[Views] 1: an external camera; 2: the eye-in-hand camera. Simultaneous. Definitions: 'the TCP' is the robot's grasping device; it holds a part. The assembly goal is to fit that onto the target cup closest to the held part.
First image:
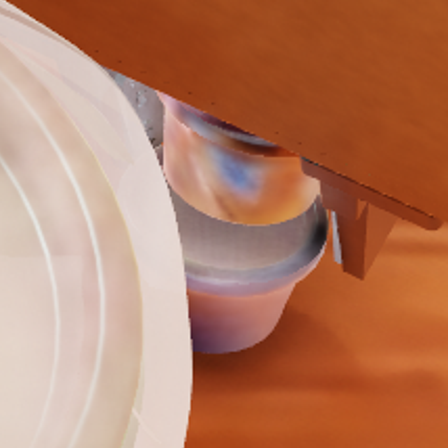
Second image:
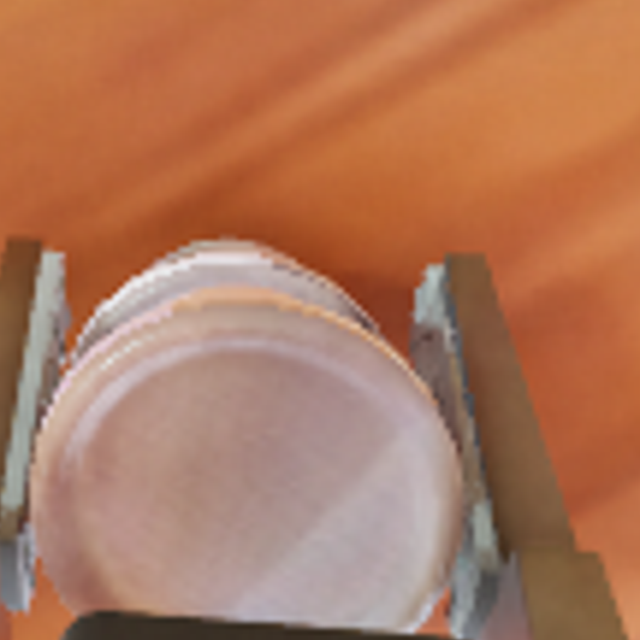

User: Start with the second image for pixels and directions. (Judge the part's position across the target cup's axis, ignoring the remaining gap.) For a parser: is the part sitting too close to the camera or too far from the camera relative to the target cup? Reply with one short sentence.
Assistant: It is too close to the camera.

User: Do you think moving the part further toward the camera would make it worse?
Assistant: Yes

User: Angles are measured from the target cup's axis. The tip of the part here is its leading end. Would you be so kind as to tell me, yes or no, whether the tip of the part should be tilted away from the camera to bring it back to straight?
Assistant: No

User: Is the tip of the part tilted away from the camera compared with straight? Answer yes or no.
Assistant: yes

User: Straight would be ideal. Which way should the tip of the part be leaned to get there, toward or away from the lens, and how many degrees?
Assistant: Toward the lens, 4°

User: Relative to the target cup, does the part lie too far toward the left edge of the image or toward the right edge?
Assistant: It lies too far toward the right edge.
